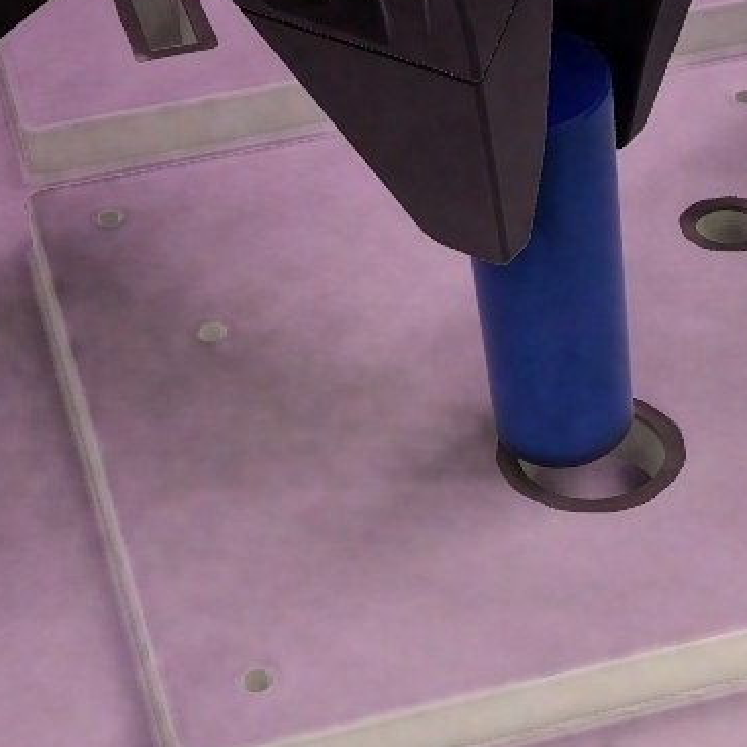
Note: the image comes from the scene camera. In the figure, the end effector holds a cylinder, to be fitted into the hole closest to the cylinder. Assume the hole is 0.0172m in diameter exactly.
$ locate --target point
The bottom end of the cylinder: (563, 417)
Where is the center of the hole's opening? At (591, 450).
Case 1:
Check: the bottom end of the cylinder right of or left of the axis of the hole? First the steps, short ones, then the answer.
Lower end at (563, 417), hole at (591, 450)
Gap along the axis ≈ 3.1 mm
Pushed straight in, it lands at (564, 438)
Its miss has a component of 27.0 px left
Scale that way ≈ 8.61 px/mm
Offset = 27.0 / 8.61 = 3.1 mm
So: left
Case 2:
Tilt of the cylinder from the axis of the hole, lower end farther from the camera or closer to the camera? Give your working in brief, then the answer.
If it were straight, the cylinder would be seen about 51° from end-on
It's seen about 41° from end-on
Its back end leans 51 - 41 = 10° closer to the camera, so its lower end points farther from the camera
So: farther
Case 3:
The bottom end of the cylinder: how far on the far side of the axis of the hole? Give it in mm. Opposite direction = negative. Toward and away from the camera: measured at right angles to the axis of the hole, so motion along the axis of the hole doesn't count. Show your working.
Lower end at (563, 417), hole at (591, 450)
Gap along the axis ≈ 3.1 mm
Pushed straight in, it lands at (564, 438)
Its miss has a component of 12.1 px farther from the camera
Scale that way ≈ 5.51 px/mm
Offset = 12.1 / 5.51 = 2.2 mm
So: 2.2
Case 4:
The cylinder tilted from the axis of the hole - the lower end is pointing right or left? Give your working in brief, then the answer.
Lower end at (563, 417)
30 mm back along its center line: (542, 227)
If it were straight, that would be at (561, 196)
The difference has a component of 18.3 px left
At about 9.52 px/mm, that's 18.3 / 9.52 = 1.9 mm
Its back end leans asin(1.9 / 30) = 4° that way, so its lower end points right
So: right
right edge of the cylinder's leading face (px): (634, 413)
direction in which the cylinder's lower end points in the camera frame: [0.09, 0.58, 0.81]
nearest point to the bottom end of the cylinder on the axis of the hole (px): (591, 429)
